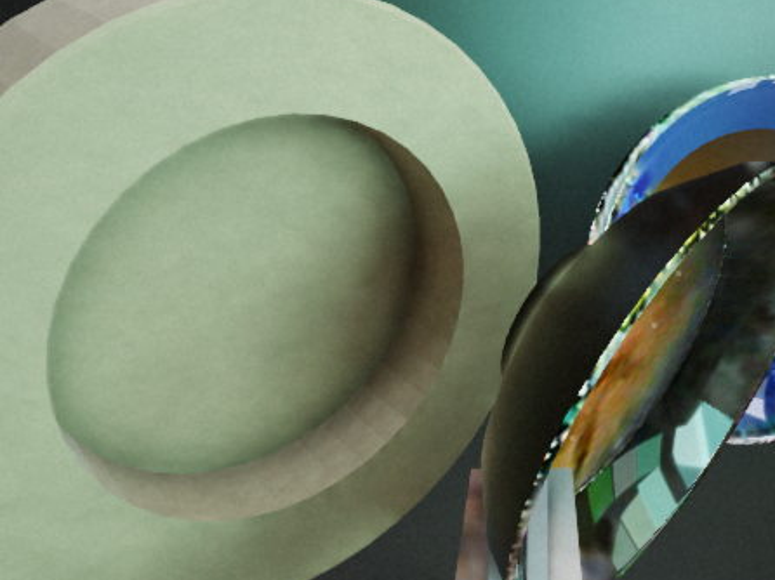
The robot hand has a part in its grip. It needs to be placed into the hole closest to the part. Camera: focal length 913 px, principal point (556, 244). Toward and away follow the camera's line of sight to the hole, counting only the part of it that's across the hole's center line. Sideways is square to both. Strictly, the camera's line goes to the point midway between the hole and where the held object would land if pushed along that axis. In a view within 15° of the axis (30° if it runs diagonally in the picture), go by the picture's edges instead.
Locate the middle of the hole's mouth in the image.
(286, 326)

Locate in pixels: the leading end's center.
(557, 318)

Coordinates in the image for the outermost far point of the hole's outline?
(420, 403)

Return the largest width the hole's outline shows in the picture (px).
455

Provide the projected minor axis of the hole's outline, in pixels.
362

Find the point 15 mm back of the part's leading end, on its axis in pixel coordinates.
(626, 363)

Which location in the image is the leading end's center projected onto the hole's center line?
(364, 392)

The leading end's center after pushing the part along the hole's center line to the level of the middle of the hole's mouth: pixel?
(471, 268)

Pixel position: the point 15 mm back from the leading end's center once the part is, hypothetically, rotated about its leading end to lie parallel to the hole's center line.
(618, 353)

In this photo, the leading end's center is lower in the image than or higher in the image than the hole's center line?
higher

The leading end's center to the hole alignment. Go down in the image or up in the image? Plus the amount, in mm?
26.8 mm down

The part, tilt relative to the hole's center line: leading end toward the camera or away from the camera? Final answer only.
toward

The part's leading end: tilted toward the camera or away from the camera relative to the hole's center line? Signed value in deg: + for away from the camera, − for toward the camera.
-17

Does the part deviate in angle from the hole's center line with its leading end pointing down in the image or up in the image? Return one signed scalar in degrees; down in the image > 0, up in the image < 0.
-1

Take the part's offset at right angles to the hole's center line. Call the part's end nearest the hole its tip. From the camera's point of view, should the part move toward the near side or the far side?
Toward the near side.
